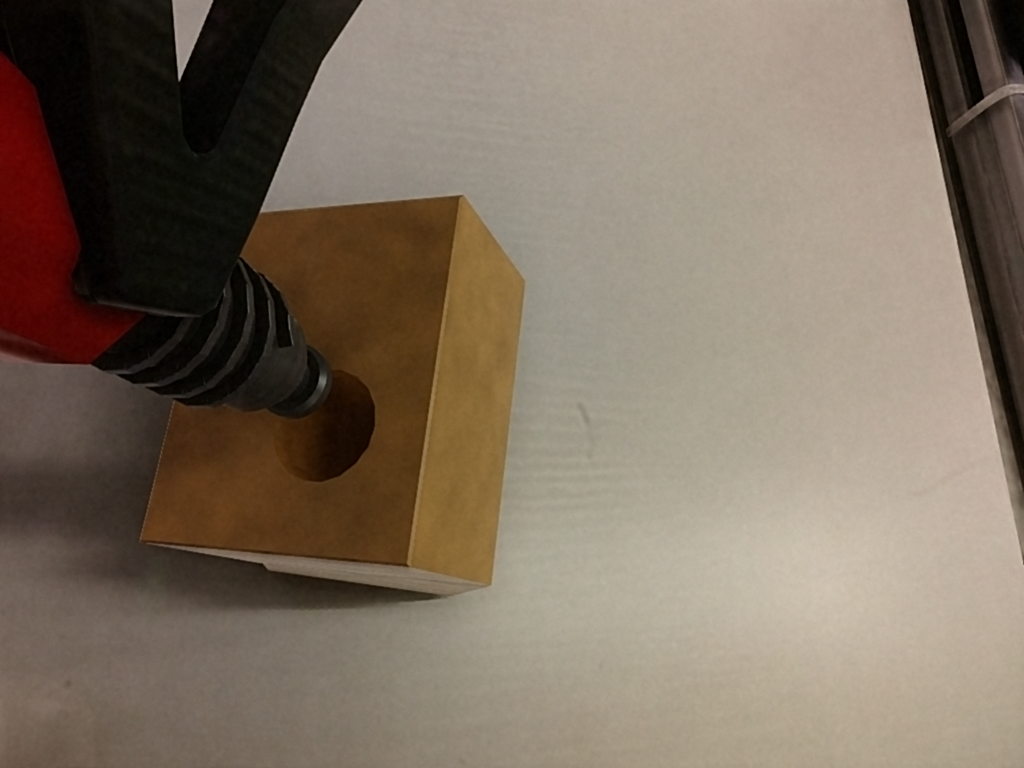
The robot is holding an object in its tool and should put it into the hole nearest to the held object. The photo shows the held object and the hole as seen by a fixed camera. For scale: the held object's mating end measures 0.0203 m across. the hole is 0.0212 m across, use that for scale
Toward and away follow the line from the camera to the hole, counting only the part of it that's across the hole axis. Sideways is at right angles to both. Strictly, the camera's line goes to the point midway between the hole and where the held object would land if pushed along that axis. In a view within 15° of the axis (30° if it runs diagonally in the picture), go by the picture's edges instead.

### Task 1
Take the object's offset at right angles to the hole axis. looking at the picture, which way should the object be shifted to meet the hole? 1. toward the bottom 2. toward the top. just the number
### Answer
1
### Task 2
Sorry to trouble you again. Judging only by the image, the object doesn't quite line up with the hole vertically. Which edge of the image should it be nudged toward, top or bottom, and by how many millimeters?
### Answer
Bottom, 4.3 mm
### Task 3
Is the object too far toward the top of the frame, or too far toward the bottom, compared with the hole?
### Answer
Too far toward the top
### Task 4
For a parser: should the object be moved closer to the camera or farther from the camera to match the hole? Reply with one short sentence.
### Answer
It should be moved farther from the camera.
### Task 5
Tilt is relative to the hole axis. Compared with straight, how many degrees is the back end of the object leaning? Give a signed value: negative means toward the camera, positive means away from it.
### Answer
-5°
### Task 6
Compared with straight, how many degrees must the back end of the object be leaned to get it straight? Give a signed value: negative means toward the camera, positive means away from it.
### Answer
+5°
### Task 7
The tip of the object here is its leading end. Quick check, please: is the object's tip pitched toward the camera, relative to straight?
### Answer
No
